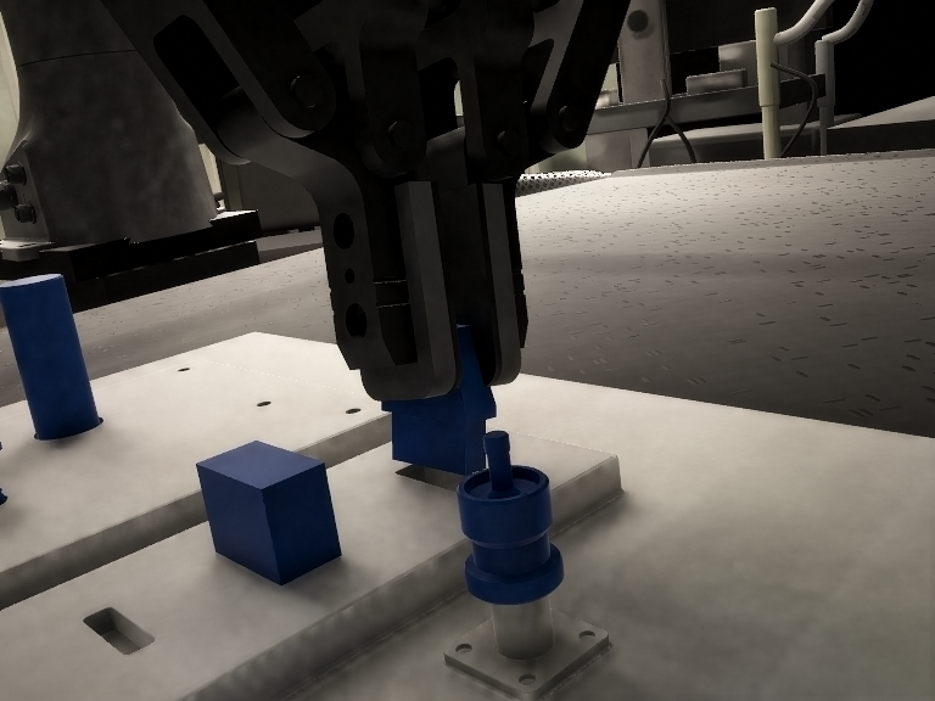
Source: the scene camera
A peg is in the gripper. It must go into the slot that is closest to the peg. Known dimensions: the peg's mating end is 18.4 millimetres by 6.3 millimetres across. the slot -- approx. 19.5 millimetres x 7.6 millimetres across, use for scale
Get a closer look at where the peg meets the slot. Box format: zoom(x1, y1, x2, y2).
zoom(300, 360, 490, 550)
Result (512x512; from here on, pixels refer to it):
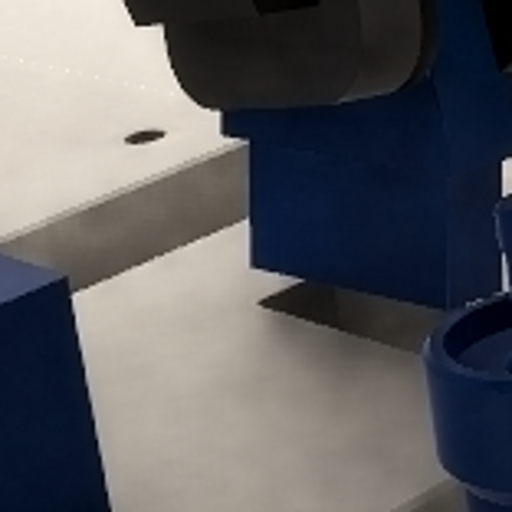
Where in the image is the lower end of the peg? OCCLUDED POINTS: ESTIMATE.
(374, 279)
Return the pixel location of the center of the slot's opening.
(379, 309)
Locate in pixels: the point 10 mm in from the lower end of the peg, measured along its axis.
(372, 141)
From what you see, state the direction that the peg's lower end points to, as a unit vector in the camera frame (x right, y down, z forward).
[0.00, 0.99, 0.15]
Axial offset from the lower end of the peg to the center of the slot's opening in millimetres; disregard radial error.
2.3 mm
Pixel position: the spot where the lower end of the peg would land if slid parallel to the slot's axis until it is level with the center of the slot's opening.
(378, 308)
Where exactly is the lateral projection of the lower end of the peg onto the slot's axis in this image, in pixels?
(375, 280)
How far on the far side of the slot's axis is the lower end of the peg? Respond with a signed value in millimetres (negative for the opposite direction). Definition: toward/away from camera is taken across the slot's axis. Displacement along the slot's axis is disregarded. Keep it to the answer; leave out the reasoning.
+0.2
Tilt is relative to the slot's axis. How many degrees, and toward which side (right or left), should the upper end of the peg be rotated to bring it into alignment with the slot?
8° to the left
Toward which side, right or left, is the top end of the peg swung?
right
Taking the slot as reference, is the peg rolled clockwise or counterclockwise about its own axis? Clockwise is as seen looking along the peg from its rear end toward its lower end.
counterclockwise
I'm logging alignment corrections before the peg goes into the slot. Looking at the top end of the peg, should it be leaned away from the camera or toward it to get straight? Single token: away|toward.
toward
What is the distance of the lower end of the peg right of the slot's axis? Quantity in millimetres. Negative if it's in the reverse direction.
0.0
